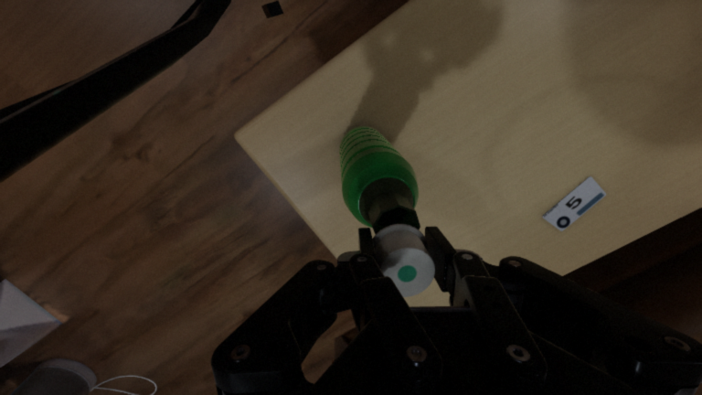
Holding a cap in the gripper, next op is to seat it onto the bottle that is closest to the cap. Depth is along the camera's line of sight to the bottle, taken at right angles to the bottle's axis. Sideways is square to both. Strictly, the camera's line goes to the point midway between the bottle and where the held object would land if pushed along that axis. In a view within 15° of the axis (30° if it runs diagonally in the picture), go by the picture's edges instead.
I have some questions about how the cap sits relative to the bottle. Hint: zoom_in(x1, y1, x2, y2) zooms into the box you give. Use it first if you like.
zoom_in(340, 160, 460, 280)
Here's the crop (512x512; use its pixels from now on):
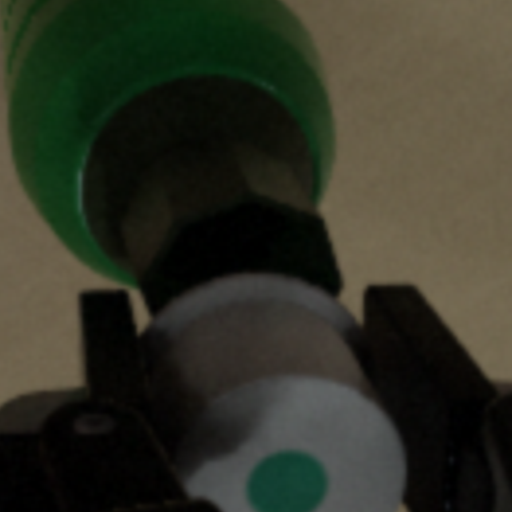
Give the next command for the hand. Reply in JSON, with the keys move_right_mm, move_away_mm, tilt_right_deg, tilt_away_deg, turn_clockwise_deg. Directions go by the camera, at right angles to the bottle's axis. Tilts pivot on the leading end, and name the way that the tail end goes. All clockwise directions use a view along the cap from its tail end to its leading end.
{"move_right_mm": 4.9, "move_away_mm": -12.3, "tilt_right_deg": -1, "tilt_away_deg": 4, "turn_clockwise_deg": 0}
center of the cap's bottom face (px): (246,388)
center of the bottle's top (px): (241,286)
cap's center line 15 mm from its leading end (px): (271,447)
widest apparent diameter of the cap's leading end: 257 px
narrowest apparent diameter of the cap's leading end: 223 px
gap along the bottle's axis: 5.6 mm
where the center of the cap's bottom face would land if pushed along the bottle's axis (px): (238,365)
